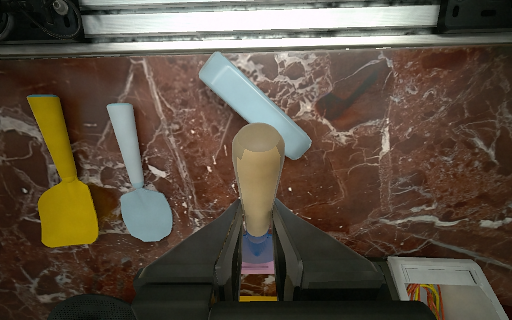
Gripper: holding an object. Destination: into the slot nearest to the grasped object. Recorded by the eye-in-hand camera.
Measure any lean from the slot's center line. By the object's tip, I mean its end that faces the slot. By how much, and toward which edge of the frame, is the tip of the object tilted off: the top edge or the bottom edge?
2° toward the top edge
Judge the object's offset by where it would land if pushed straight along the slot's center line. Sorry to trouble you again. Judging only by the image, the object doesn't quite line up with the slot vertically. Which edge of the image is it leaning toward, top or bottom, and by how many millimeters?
Bottom, 4 mm
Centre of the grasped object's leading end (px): (256, 263)
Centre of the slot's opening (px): (254, 266)
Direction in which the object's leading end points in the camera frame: [0.00, 0.65, 0.76]
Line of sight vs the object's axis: 13 degrees
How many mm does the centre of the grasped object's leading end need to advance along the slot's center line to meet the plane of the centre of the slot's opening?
Can't tell exactly when looking along the axis: probably 15 to 46 mm. A look from the side would help.
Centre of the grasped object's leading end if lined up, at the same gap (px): (254, 259)
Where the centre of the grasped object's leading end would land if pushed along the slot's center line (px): (257, 270)
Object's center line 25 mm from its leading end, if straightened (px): (256, 256)
